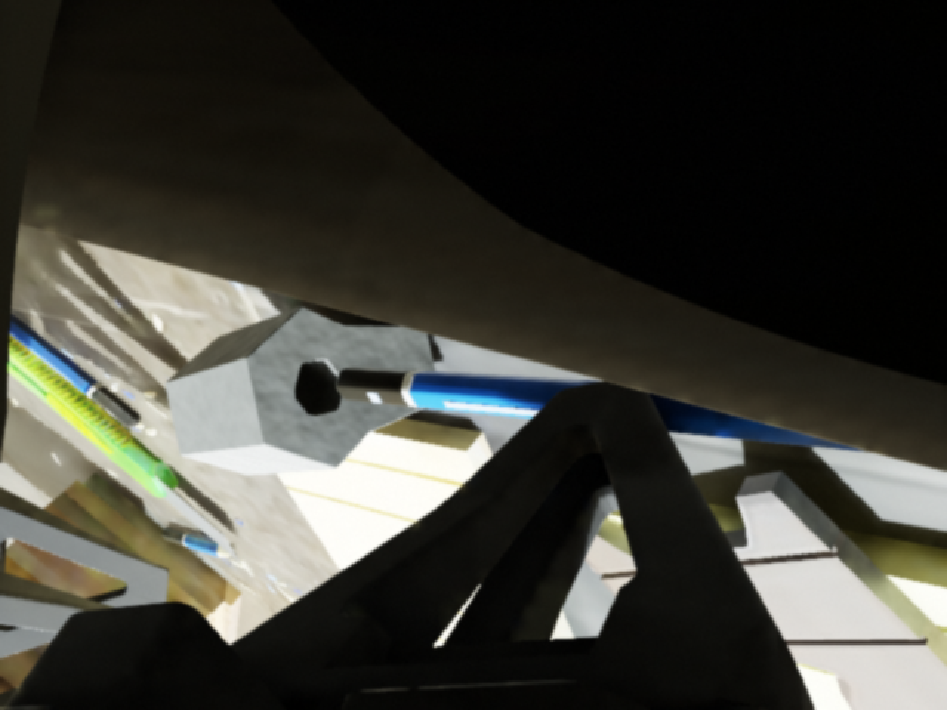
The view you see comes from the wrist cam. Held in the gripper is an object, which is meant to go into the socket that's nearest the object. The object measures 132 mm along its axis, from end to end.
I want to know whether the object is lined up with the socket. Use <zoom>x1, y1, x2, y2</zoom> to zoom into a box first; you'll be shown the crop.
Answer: <zoom>210, 270, 430, 490</zoom>
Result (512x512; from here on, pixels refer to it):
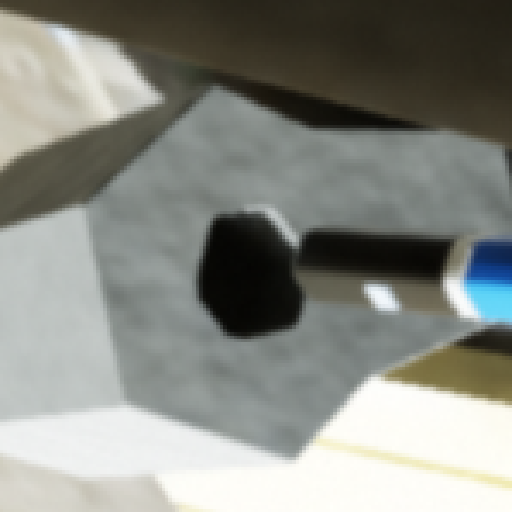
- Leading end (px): (315, 262)
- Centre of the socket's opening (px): (254, 273)
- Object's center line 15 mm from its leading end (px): (416, 270)
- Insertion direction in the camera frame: [-0.63, 0.13, 0.77]
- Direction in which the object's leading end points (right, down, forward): [-0.73, -0.03, 0.68]
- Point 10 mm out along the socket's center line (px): (304, 262)
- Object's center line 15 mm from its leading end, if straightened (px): (398, 244)
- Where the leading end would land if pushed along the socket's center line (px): (268, 272)
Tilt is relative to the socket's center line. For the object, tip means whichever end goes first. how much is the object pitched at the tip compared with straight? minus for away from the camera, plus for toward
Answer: +6°
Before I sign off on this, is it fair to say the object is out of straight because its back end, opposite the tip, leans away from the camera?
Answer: Yes
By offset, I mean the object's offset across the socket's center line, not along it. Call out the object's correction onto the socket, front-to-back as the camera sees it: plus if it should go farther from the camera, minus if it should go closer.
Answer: -2 mm
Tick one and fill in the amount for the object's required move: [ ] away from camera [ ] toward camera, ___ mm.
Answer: Toward camera, 2 mm
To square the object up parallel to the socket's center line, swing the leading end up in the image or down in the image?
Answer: Down
